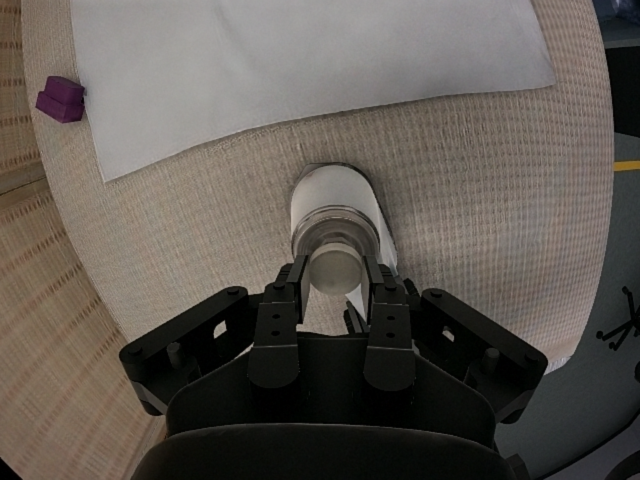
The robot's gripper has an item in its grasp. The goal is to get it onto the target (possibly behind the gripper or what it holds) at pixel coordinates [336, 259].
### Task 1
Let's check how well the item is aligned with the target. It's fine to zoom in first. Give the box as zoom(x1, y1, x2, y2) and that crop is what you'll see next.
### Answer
zoom(280, 200, 380, 300)
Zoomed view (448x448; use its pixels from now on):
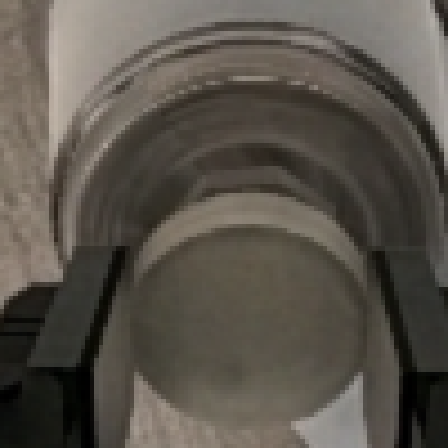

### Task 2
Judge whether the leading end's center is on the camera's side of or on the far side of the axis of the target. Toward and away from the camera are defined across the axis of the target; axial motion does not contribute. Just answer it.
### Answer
far side

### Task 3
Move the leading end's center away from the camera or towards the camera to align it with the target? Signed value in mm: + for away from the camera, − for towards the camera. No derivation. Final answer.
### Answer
-2

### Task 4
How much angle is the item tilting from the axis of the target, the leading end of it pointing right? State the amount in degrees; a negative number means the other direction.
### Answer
1

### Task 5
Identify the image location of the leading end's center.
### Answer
(249, 298)

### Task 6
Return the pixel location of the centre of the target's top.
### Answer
(251, 268)

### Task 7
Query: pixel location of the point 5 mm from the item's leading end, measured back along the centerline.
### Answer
(249, 319)

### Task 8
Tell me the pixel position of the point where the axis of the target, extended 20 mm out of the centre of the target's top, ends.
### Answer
(254, 347)

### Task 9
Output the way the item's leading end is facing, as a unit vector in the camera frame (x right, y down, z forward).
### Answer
[0.05, -0.45, 0.89]

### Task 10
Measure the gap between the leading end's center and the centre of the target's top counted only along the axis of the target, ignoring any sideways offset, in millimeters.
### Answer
5 mm

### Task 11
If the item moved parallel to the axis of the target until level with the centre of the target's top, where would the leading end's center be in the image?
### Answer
(248, 280)

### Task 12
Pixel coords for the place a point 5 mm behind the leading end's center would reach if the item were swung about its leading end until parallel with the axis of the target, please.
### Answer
(249, 317)
